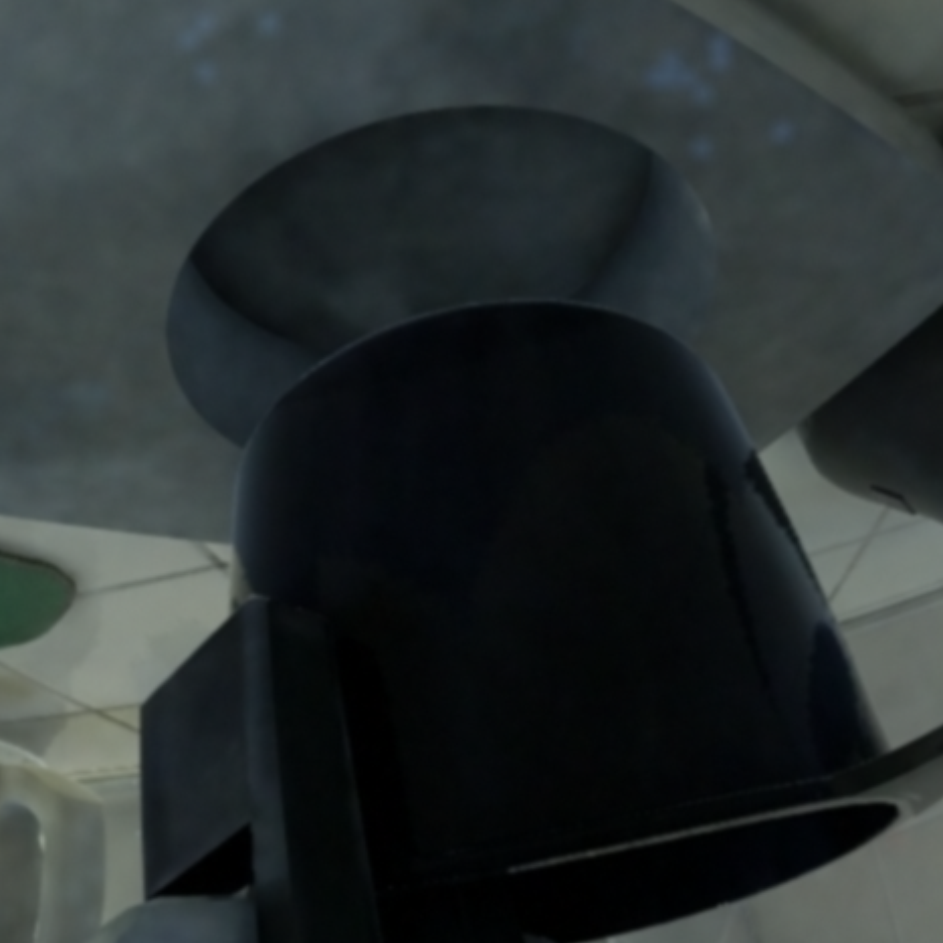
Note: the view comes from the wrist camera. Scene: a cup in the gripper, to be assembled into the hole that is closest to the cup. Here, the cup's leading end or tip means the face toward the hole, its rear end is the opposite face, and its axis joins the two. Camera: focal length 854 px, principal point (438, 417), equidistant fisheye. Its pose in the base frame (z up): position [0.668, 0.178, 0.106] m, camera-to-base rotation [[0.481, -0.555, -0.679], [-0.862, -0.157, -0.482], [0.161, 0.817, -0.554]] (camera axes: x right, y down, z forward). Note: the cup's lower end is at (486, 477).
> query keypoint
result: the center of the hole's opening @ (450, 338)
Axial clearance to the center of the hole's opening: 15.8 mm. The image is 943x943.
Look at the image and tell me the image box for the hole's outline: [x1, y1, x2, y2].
[166, 107, 716, 483]

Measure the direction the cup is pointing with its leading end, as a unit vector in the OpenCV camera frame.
[-0.13, -0.74, 0.66]

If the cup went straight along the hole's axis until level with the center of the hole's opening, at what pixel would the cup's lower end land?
(466, 388)

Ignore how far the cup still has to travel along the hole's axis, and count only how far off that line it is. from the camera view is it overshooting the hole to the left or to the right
to the right

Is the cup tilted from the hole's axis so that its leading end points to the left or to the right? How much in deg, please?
1° right

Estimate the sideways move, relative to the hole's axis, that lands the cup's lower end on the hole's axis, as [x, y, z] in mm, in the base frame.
[9.6, 8.3, 0.0]

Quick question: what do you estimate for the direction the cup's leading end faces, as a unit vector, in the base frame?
[-0.10, -0.09, -0.99]

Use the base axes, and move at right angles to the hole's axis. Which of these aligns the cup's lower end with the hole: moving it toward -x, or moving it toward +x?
+x

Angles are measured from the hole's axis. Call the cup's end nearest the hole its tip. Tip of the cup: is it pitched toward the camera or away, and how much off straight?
Away, 8°

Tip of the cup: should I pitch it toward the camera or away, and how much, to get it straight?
Toward, 8°

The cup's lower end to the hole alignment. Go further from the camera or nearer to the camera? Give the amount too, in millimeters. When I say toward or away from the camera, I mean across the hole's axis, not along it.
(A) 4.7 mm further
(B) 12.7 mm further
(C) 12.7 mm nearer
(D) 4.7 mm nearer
C

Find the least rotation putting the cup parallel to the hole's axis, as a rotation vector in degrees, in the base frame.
[5, -6, 0]
